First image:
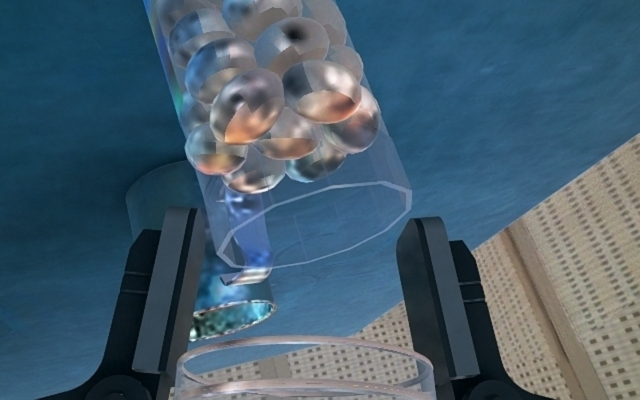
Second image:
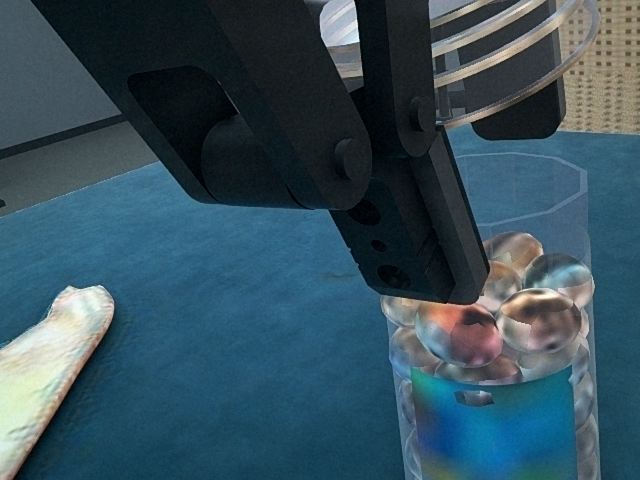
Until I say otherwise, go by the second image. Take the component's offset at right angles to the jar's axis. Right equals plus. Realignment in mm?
3 mm
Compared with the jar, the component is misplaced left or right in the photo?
Left
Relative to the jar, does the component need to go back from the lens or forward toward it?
Back from the lens, 11 mm.
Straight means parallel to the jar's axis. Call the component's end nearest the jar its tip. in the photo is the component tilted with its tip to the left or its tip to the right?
right
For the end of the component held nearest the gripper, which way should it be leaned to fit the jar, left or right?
right
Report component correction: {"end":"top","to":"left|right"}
{"end":"top","to":"right"}
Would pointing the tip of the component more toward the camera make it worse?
No
